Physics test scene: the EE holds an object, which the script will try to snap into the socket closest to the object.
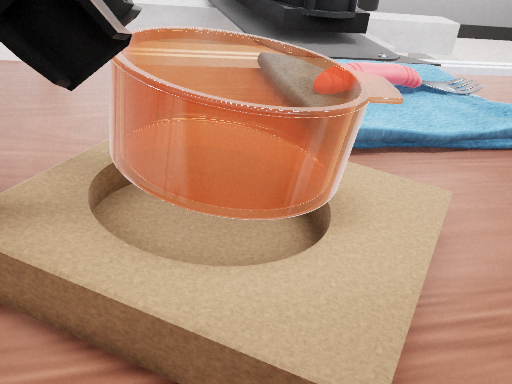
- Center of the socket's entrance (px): (212, 195)
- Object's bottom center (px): (225, 164)
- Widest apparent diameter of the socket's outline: 244 px
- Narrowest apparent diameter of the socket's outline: 117 px
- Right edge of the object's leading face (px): (334, 181)
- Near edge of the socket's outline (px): (203, 265)
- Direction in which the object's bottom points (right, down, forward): [-0.18, 0.87, 0.45]
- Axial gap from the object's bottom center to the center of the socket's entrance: 11 mm
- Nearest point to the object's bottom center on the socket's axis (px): (215, 167)
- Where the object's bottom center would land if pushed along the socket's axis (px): (222, 192)
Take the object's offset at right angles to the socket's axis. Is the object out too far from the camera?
Yes
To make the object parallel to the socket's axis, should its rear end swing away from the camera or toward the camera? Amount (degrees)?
0°
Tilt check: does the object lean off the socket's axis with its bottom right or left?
Left
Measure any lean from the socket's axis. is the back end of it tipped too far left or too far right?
right
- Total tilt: 3°
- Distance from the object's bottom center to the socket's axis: 5 mm
